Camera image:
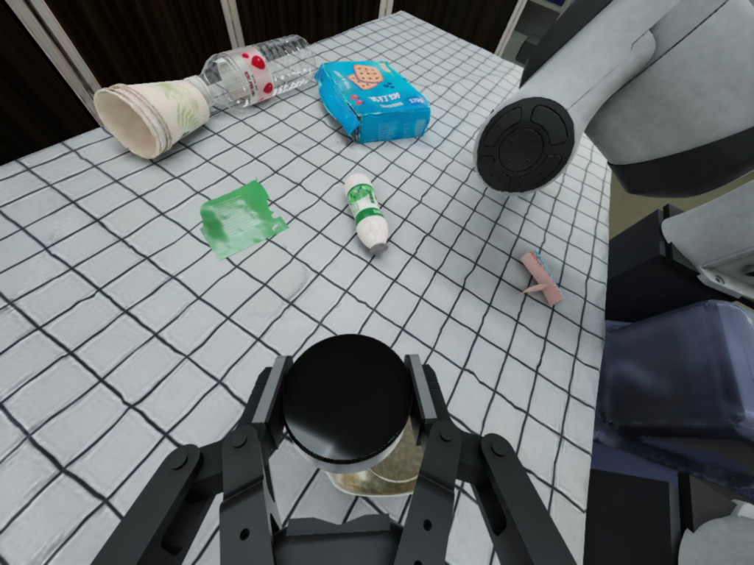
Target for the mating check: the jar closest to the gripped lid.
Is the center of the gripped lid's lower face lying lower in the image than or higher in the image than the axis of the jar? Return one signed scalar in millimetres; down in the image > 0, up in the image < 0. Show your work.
Leading end at [348, 401], jar at [398, 427]
Gap along the axis ≈ 19.7 mm
Pushed straight on, it lands at [346, 403]
Its miss has a component of 23.7 px up in the image
Scale that way ≈ 1.89 px/mm
Offset = 23.7 / 1.89 = 12.5 mm
So: -12.5
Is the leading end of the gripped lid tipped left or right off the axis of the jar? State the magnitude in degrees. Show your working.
Leading end at [348, 401]
10 mm back along its center line: [348, 392]
If it were straight, that would be at [350, 399]
The difference has a component of 2.2 px left
At about 1.99 px/mm, that's 2.2 / 1.99 = 1.1 mm
Its back end leans asin(1.1 / 10) = 6° that way, so its leading end points right
So: Right, 6°
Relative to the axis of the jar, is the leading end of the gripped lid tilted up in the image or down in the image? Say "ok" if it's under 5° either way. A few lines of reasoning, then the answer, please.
Leading end at [348, 401]
10 mm back along its center line: [348, 392]
If it were straight, that would be at [350, 399]
The difference has a component of 7.1 px up in the image
At about 2.18 px/mm, that's 7.1 / 2.18 = 3.3 mm
Its back end leans asin(3.3 / 10) = 19° that way, so its leading end points down in the image
So: Down
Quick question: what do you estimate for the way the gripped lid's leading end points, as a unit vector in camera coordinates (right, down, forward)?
[-0.05, 0.74, 0.67]
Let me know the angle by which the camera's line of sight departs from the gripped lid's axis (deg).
23°
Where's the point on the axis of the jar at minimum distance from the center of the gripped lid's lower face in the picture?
[407, 428]
